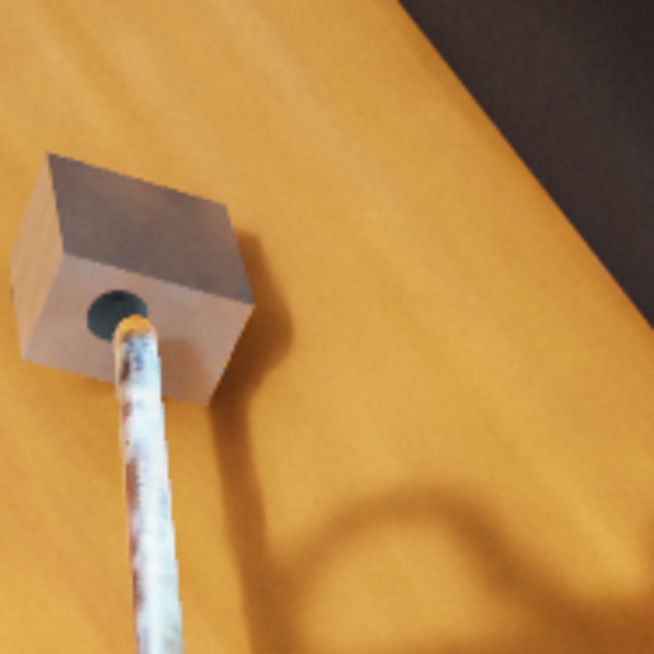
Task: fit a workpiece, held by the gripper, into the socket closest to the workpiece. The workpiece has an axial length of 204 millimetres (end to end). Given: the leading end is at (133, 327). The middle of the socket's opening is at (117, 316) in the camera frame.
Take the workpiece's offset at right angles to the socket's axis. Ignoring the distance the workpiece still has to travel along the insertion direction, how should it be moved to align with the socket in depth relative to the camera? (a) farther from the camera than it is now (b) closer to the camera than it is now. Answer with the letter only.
a
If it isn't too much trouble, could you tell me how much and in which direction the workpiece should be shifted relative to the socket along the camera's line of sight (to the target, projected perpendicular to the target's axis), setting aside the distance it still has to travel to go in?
9 mm away from the camera
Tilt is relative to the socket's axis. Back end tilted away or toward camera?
away
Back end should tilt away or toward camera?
toward
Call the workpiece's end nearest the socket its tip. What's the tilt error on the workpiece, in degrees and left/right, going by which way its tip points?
3° right
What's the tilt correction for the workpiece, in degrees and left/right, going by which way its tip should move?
3° left
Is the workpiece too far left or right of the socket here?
right
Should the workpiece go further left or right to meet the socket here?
left
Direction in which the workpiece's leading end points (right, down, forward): [-0.10, -0.85, 0.52]
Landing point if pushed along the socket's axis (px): (120, 265)
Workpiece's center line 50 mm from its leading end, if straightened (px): (173, 521)
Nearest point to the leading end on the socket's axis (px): (129, 379)
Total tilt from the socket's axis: 13°
